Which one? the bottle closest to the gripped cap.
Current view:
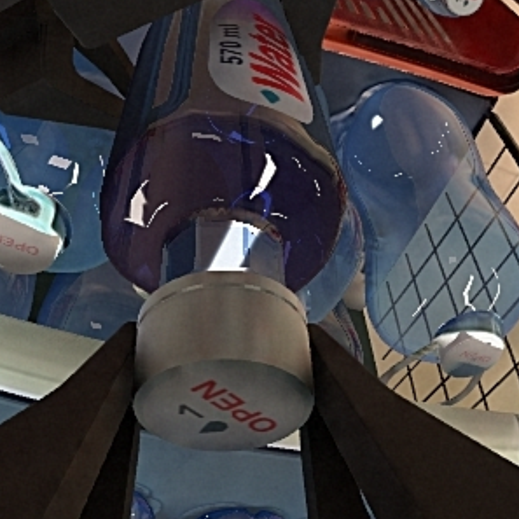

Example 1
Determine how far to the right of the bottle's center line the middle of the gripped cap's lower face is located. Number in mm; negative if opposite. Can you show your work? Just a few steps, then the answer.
Leading end at (222, 327), bottle at (222, 313)
Gap along the axis ≈ 5.4 mm
Pushed straight on, it lands at (221, 306)
Its miss has a component of 0.9 px to the left
Scale that way ≈ 5.04 px/mm
Offset = 0.9 / 5.04 = 0.2 mm
Answer: -0.2
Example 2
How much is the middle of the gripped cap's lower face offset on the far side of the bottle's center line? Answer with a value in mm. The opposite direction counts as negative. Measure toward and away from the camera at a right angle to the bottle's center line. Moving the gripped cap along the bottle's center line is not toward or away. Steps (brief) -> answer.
Leading end at (222, 327), bottle at (222, 313)
Gap along the axis ≈ 5.4 mm
Pushed straight on, it lands at (221, 306)
Its miss has a component of 6.9 px nearer to the camera
Scale that way ≈ 3.4 px/mm
Offset = 6.9 / 3.4 = 2.0 mm
Answer: -2.0
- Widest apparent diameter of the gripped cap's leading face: 168 px
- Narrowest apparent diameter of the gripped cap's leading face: 107 px
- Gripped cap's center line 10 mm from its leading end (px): (222, 369)
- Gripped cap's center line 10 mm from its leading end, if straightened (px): (222, 368)
